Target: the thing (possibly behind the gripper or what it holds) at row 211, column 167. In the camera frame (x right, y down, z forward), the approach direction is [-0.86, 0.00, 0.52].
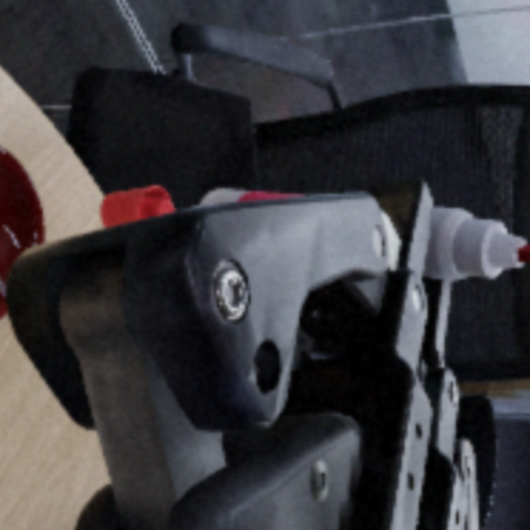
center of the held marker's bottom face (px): (218, 216)
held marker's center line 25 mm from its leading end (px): (269, 222)
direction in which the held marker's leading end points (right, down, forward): [-0.68, -0.10, 0.72]
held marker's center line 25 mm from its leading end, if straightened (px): (284, 214)
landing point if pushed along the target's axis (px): (152, 218)
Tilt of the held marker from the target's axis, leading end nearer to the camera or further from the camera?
further
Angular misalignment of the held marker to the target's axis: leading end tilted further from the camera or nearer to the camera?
further
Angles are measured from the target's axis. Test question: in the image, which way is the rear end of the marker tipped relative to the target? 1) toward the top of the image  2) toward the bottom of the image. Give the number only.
2
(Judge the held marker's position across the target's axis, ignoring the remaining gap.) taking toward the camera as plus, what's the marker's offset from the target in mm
+8.0 mm
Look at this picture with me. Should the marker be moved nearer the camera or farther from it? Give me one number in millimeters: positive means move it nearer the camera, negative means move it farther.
-8.0 mm
